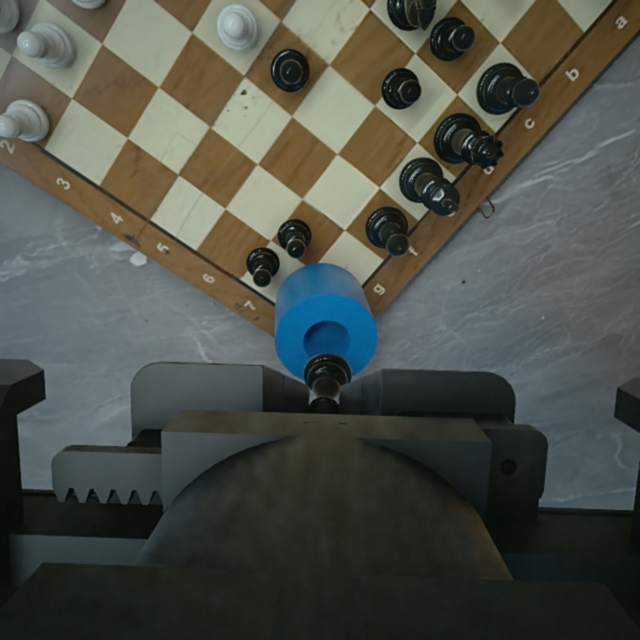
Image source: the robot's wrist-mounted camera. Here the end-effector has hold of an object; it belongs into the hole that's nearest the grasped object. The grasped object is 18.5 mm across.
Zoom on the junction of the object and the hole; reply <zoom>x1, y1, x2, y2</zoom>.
<zoom>250, 270, 420, 440</zoom>
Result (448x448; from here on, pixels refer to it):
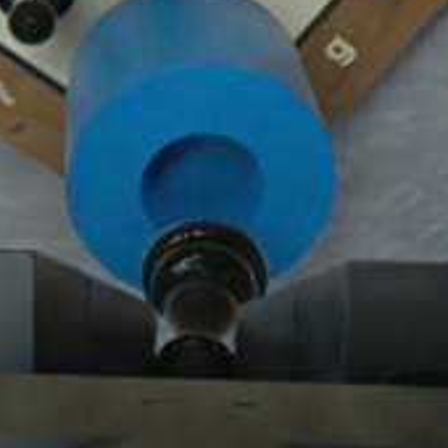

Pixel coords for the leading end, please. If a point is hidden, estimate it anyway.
(205, 269)

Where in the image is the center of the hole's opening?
(202, 189)

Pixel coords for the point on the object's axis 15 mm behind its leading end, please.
(199, 333)

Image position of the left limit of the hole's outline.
(140, 199)

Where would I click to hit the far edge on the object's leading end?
(214, 320)

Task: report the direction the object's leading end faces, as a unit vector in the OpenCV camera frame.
[0.07, -0.49, 0.87]

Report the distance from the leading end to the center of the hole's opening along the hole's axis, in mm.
35.6

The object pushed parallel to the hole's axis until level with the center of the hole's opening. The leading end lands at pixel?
(186, 154)

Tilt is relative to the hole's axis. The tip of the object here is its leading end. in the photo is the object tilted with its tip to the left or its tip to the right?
right

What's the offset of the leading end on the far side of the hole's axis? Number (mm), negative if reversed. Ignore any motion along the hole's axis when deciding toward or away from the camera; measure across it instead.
-7.1
